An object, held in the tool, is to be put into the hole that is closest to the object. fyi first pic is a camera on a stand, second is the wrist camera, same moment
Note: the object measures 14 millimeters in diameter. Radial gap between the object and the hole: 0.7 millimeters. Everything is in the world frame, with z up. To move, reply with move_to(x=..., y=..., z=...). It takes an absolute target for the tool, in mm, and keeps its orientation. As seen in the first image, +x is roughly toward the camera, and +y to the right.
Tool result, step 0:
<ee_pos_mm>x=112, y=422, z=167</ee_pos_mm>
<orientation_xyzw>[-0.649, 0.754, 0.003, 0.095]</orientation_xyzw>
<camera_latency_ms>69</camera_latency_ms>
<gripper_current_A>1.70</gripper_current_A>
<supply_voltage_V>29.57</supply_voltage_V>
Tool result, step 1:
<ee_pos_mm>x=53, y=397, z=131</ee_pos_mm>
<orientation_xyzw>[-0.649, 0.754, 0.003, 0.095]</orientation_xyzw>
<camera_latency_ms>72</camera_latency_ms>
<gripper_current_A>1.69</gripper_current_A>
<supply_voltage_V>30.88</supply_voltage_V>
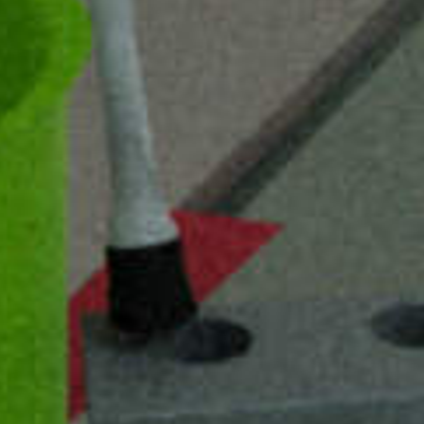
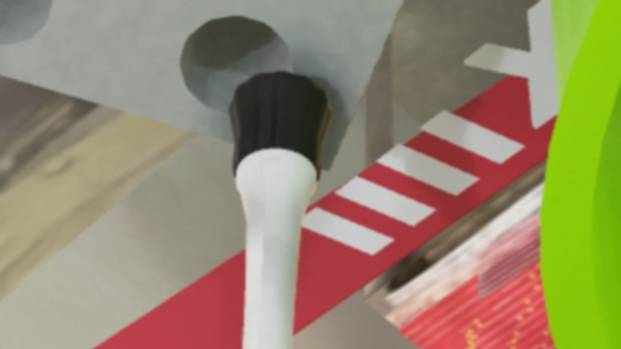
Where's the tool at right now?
x=53, y=397, z=131
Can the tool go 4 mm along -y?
move_to(x=53, y=393, z=131)
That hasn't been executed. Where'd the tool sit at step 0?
x=112, y=422, z=167
